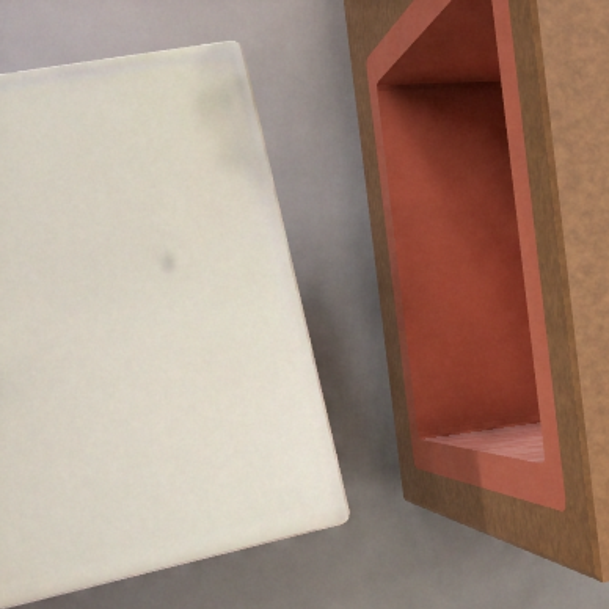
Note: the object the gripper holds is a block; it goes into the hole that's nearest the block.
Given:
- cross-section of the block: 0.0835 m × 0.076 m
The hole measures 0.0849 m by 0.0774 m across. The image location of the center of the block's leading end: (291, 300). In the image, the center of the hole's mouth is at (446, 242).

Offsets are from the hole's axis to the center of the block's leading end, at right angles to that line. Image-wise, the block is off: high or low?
Low

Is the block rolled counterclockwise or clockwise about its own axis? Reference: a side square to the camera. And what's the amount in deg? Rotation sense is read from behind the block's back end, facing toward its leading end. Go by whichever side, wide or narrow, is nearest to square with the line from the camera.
4 degrees counterclockwise

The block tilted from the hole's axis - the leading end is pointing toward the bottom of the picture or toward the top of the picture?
up

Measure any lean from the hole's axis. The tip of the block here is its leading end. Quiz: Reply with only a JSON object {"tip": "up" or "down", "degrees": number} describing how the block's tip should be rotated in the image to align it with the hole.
{"tip": "down", "degrees": 6}

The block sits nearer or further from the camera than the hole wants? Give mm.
Further, 10.5 mm.

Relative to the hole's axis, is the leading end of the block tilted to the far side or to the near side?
near side

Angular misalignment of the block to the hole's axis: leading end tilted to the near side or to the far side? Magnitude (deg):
6 degrees to the near side

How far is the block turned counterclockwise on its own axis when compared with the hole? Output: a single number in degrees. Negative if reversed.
2
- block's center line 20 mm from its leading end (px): (180, 322)
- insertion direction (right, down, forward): [0.92, -0.12, 0.37]
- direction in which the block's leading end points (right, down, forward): [0.94, -0.22, 0.26]
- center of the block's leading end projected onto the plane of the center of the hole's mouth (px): (437, 286)
